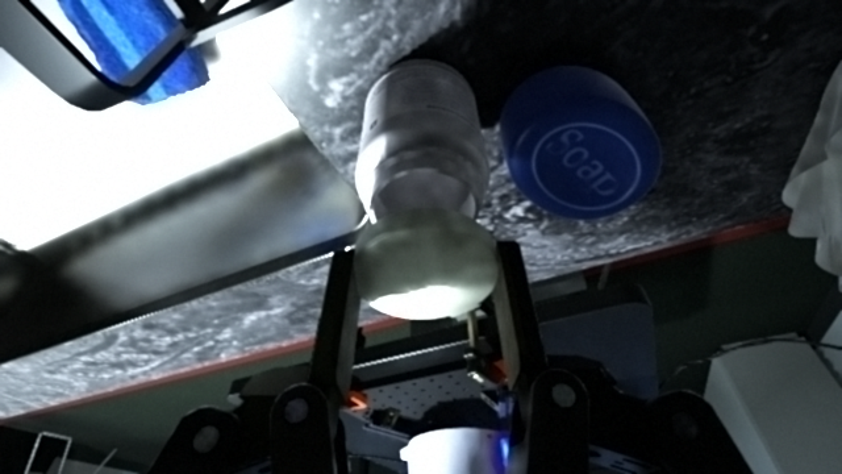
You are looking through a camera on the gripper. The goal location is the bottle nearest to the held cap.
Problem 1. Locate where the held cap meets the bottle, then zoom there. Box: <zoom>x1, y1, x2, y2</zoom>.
<zoom>310, 90, 560, 340</zoom>
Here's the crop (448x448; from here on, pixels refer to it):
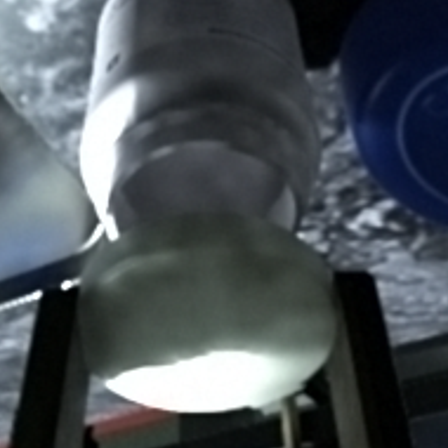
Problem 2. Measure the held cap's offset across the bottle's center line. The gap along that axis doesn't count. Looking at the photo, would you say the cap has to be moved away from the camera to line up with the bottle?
No
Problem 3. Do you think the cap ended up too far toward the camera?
No
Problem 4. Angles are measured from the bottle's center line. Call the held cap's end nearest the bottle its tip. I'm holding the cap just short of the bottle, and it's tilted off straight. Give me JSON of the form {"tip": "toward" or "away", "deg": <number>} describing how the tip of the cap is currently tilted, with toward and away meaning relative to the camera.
{"tip": "away", "deg": 2}
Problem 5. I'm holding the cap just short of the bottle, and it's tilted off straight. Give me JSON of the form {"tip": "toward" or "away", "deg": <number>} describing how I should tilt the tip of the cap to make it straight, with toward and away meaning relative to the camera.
{"tip": "toward", "deg": 2}
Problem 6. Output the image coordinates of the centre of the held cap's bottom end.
(205, 304)
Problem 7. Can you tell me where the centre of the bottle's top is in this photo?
(204, 219)
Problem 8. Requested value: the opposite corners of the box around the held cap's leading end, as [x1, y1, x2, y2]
[77, 209, 332, 377]
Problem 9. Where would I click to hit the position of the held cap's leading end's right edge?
(331, 300)
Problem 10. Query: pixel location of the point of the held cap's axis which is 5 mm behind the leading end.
(206, 327)
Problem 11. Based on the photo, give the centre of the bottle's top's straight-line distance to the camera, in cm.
13.0 cm
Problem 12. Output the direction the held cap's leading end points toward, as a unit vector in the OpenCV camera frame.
[-0.03, -0.72, 0.69]
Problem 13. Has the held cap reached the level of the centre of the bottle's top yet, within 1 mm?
No
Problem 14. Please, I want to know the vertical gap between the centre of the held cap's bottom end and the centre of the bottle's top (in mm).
19 mm
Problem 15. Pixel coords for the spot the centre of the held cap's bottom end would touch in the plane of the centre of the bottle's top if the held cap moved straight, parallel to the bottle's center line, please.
(202, 226)
